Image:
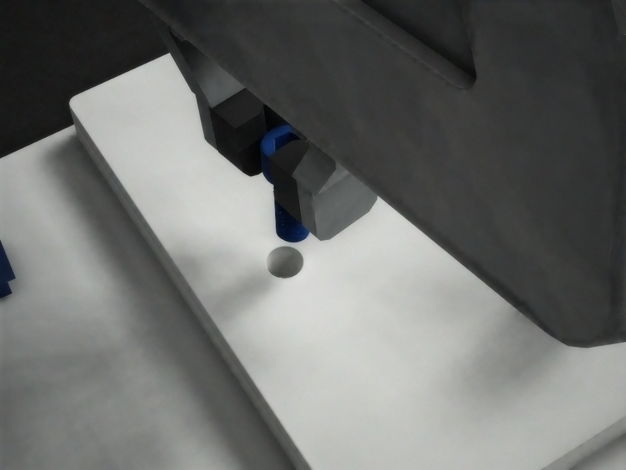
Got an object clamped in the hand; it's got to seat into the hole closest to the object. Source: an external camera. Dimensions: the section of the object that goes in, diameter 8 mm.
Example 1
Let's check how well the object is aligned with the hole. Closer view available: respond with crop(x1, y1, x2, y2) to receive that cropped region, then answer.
crop(240, 210, 340, 310)
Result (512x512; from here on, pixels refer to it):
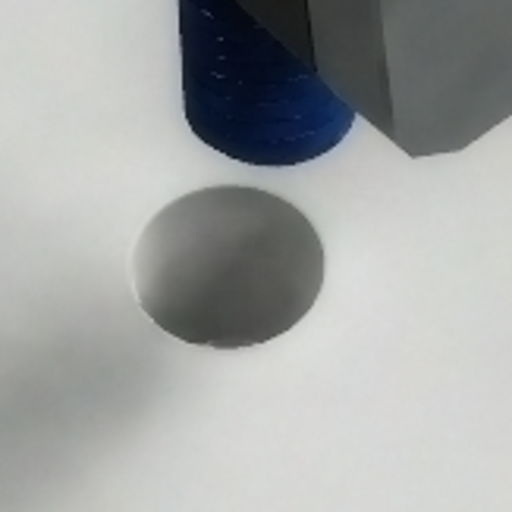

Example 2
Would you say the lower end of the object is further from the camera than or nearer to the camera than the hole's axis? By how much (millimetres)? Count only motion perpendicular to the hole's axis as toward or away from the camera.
1.9 mm further

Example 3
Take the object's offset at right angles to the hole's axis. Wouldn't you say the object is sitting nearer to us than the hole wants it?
No

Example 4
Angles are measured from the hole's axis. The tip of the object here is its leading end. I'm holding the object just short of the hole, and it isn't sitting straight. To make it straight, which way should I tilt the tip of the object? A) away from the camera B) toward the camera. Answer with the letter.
A

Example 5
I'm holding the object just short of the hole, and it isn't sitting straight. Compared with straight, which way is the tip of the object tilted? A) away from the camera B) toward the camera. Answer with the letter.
B

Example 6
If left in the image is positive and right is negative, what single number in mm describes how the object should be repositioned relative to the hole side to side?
+2.3 mm

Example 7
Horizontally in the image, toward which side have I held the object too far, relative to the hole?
The right.
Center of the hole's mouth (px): (227, 265)
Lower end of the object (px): (270, 108)
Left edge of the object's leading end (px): (183, 112)
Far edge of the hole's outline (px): (224, 185)
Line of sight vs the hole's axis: 32.4 deg
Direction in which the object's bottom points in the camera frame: [0.02, 0.68, 0.74]
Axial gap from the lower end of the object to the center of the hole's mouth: 10.4 mm
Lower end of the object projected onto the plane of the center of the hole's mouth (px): (275, 230)
